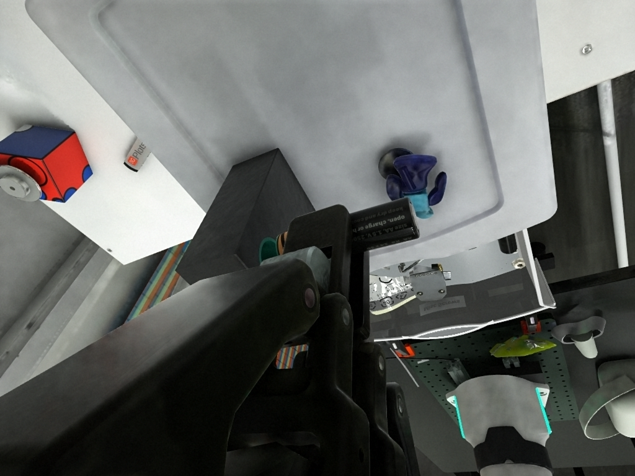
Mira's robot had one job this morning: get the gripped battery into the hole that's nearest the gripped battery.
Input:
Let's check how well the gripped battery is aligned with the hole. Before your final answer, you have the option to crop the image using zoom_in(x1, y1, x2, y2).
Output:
zoom_in(200, 140, 440, 380)
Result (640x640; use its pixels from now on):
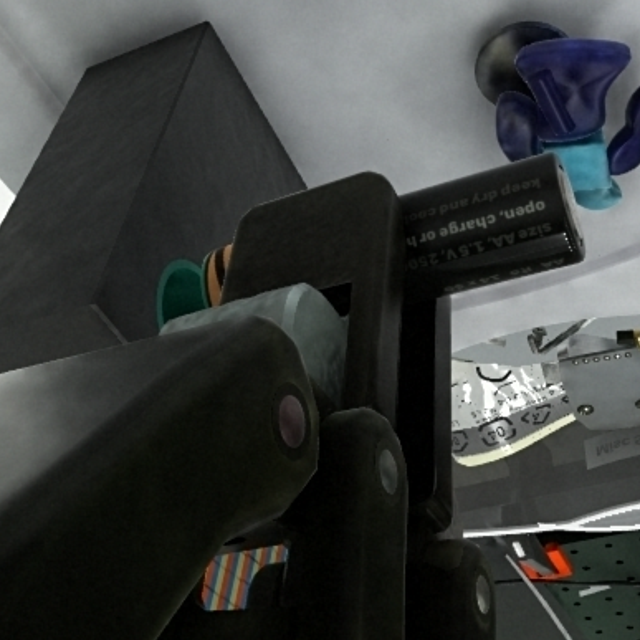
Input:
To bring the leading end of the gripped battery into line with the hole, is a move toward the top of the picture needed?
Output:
No
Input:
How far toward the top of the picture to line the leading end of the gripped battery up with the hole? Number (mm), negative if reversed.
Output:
-2.5
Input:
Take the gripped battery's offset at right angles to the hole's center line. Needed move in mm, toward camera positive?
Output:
-8.3 mm
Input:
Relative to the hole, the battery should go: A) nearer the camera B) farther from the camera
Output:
B
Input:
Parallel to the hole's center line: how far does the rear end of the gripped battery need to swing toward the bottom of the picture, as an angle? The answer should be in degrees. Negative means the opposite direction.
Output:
0.4
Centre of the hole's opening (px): [194, 323]
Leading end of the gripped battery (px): [217, 300]
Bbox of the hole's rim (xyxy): [162, 268, 224, 379]
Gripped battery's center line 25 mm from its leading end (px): [379, 256]
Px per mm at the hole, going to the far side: 3.3
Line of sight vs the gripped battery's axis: 62.3°
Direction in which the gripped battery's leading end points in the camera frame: [-0.90, 0.25, 0.37]
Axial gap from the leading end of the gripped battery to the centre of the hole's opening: 9.2 mm
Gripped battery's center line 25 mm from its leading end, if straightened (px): [378, 258]
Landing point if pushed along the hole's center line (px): [162, 314]
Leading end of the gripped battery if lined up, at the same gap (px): [246, 310]
